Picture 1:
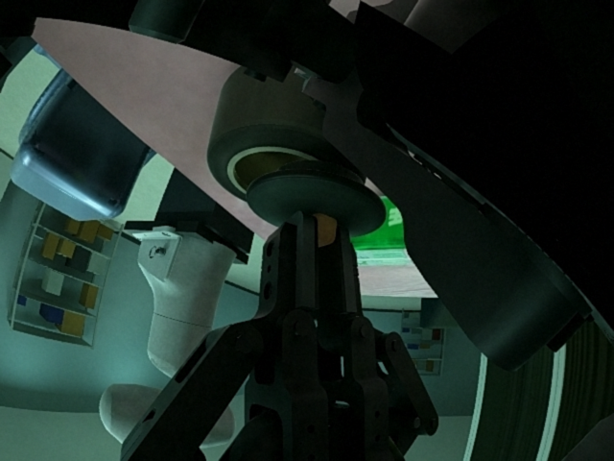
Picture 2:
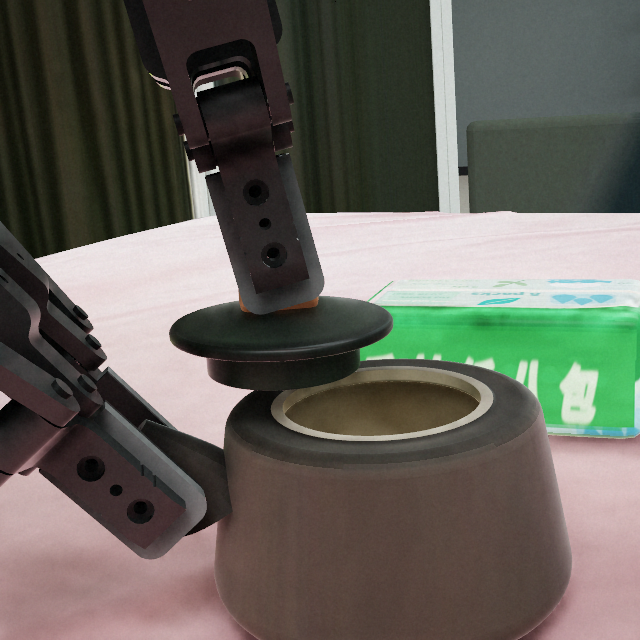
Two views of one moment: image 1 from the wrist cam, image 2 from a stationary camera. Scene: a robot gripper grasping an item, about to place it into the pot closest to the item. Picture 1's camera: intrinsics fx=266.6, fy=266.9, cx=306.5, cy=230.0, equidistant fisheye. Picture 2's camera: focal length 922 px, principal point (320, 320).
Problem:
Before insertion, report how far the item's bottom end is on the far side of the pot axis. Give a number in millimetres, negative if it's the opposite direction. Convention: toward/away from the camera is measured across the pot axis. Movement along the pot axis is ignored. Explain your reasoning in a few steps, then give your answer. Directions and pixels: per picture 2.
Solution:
Picture 2: leading end at (284, 366), pot at (380, 399)
Picture 1: leading end at (319, 187), pot at (282, 183)
Let g be the gap along the axis, d the offset away from picture 2's camera, and s the offset to the right in picture 2
s ≈ -25.7 mm
In picture 2 it looks 10.5 mm out along the axis: 0.94 g + 0.33 d + 0.02 s = 10.5
In picture 1 it looks 16.3 mm across the axis (right is positive): 0.87 d - 0.49 s = 16.3
Solving: g = 10.2 mm, d = 4.3 mm
Final answer: 4.3
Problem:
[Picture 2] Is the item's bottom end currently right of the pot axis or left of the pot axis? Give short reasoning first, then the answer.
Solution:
Leading end at (284, 366), pot at (380, 399)
Gap along the axis ≈ 10.1 mm
Pushed straight in, it lands at (287, 401)
Its miss has a component of 93.5 px left
Scale that way ≈ 3.63 px/mm
Offset = 93.5 / 3.63 = 25.8 mm
Final answer: Left
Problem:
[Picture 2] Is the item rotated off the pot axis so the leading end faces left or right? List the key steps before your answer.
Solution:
Leading end at (284, 366)
10 mm back along its center line: (282, 331)
If it were straight, that would be at (280, 331)
The difference has a component of 1.2 px right
At about 3.67 px/mm, that's 1.2 / 3.67 = 0.3 mm
Its back end leans asin(0.3 / 10) = 2° that way, so its leading end points left
Final answer: Left
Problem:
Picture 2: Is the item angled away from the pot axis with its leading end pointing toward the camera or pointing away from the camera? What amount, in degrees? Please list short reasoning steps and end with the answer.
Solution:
If it were straight, the item would be seen about 73° from end-on
It's seen about 73° from end-on
Its back end leans 73 - 73 = 0°
Final answer: 0 degrees
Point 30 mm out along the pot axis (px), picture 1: (271, 235)
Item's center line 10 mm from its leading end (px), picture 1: (315, 207)
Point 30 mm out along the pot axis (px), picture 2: (373, 292)
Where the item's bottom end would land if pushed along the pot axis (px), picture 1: (321, 169)
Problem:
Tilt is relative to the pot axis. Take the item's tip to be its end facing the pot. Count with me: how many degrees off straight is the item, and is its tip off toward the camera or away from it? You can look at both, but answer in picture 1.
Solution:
2 degrees, toward the camera.
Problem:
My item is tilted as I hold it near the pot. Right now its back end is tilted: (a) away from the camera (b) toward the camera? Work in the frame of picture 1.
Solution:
a
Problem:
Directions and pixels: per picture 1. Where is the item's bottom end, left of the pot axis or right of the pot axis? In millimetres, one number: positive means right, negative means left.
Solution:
17.8
